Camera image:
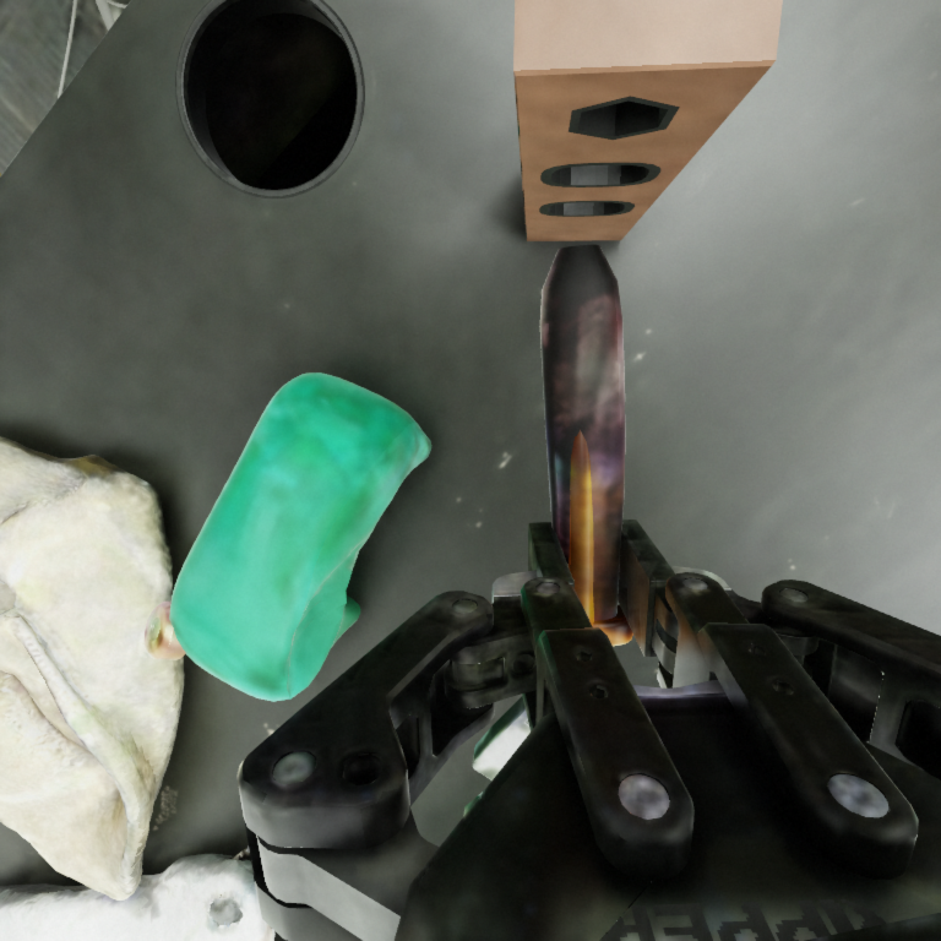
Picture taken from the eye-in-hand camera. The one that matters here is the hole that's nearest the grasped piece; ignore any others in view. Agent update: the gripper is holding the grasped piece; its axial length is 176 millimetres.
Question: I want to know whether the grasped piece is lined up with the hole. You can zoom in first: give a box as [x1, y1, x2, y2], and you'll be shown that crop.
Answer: [310, 140, 740, 570]
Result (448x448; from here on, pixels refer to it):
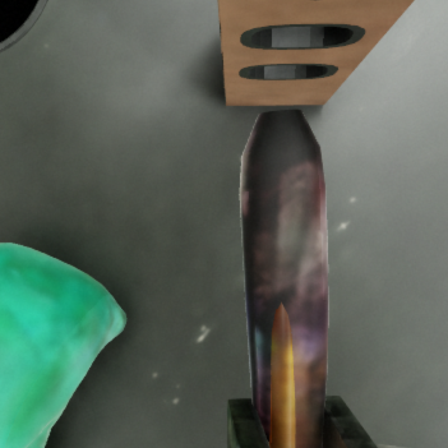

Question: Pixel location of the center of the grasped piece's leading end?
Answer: [280, 112]

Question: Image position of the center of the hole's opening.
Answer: [301, 37]

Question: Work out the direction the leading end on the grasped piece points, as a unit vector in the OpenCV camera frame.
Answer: [-0.03, -0.99, -0.16]

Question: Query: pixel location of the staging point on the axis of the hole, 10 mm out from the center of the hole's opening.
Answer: [298, 82]

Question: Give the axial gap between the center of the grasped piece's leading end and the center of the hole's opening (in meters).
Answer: 0.0163 m

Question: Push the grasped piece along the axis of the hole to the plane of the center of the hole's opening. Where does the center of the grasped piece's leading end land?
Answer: [283, 42]

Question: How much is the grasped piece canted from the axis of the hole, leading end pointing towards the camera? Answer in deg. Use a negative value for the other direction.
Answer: -3.0

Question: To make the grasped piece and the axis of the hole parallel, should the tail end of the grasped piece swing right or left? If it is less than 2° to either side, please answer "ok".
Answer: Left

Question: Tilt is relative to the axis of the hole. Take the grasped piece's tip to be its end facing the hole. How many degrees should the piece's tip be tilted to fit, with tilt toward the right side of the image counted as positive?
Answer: 3.0°

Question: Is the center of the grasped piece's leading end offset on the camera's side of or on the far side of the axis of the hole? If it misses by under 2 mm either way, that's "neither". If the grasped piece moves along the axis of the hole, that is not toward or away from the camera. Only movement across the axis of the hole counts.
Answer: Far side

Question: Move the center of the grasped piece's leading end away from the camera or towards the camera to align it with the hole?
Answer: Towards
